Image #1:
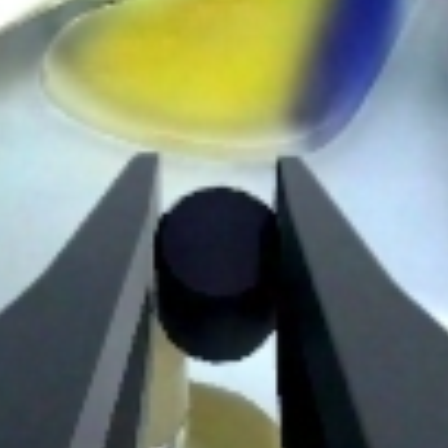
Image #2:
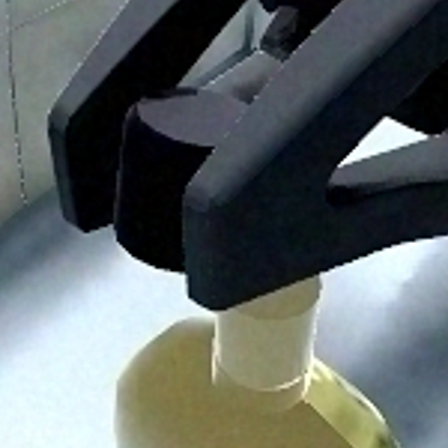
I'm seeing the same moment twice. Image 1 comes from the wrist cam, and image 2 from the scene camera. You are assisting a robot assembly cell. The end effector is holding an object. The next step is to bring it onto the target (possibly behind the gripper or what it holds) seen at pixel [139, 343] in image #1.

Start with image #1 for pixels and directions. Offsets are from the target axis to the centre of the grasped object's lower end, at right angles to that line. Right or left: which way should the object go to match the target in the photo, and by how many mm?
Left, 9 mm

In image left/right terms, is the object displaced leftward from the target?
No

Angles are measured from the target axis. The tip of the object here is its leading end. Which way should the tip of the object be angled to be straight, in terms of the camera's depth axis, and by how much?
Toward the camera, 10.6°

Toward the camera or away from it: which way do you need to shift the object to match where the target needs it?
Toward
